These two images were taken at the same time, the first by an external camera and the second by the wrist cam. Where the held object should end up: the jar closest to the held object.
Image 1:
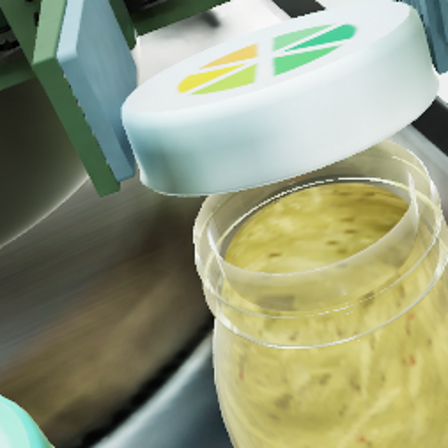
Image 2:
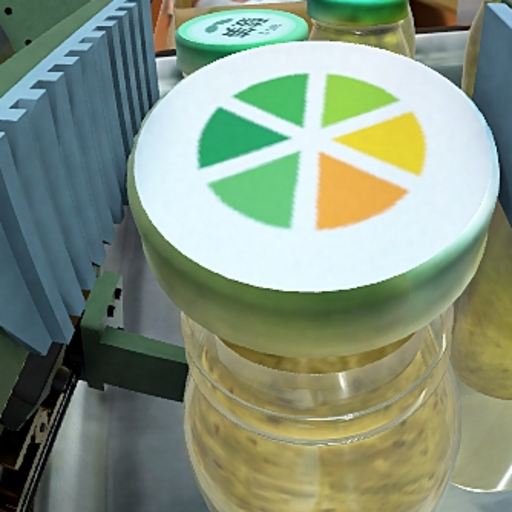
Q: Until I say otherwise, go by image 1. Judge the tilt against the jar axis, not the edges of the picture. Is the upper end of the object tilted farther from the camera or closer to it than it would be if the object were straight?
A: farther
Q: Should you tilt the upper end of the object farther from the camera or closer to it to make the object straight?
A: closer
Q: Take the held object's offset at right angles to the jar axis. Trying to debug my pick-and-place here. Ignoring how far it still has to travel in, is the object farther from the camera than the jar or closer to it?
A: Closer
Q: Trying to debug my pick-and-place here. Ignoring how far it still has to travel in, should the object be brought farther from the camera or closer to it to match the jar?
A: Farther
